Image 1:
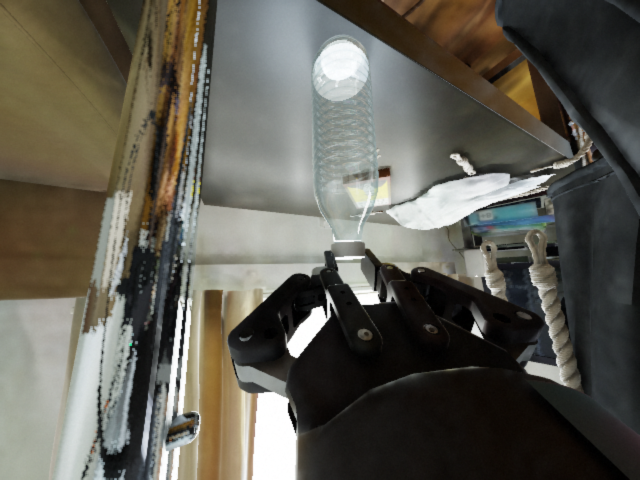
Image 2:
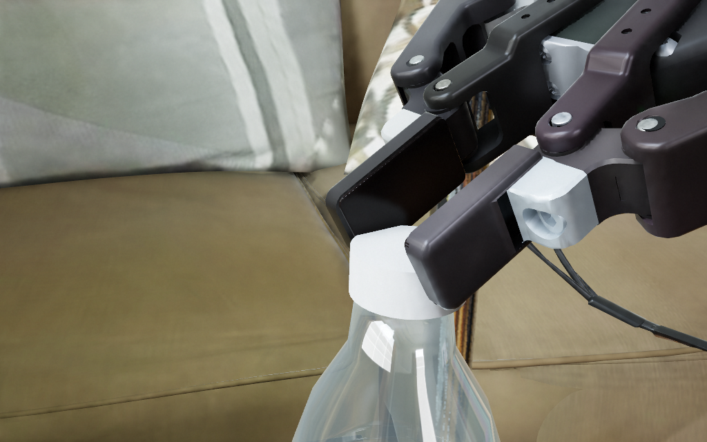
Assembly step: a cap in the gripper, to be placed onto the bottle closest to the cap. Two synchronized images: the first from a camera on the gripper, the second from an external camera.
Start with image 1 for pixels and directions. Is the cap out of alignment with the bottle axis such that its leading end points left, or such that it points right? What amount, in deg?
0°
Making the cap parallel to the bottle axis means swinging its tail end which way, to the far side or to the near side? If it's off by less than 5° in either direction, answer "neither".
neither
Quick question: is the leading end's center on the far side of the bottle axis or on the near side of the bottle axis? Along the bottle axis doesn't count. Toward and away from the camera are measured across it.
near side
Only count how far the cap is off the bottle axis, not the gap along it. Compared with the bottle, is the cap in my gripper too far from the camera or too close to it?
It's too close to the camera.
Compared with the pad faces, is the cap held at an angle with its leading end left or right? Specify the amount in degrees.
right, 1°
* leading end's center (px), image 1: (347, 244)
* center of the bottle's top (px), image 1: (347, 241)
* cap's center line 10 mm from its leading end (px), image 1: (348, 255)
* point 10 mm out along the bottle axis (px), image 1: (348, 252)
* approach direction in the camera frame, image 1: [-0.03, -0.99, 0.17]
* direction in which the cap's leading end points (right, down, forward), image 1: [-0.03, -0.98, 0.18]
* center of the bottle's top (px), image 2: (403, 303)
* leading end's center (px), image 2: (407, 291)
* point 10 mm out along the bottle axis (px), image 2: (405, 267)
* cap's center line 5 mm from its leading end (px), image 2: (408, 273)
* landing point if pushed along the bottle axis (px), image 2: (406, 301)
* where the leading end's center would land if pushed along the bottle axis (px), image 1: (347, 241)
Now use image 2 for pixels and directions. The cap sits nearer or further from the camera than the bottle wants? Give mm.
Further, 1.5 mm.
